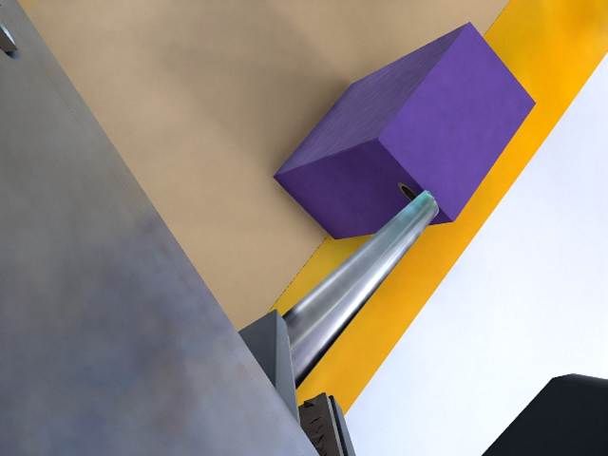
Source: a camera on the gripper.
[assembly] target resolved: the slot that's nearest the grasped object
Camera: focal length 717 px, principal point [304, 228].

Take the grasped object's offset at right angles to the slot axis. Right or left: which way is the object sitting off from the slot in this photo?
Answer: right

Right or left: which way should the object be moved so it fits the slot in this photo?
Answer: left

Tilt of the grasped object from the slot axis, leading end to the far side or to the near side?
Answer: far side

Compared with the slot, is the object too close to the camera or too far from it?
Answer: Too close

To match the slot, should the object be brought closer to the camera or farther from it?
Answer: Farther

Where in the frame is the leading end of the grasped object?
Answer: [433, 199]

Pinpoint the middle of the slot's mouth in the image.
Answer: [415, 200]

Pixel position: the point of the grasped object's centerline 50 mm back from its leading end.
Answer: [338, 299]

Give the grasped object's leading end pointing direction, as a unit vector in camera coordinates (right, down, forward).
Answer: [0.58, -0.52, 0.63]

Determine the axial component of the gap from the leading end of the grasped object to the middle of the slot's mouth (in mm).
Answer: 1 mm

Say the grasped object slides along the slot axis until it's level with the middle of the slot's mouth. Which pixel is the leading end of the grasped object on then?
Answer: [435, 196]

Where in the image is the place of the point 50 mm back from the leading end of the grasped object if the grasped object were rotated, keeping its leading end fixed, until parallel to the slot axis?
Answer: [336, 334]

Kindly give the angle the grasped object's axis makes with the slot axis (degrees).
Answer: 19°
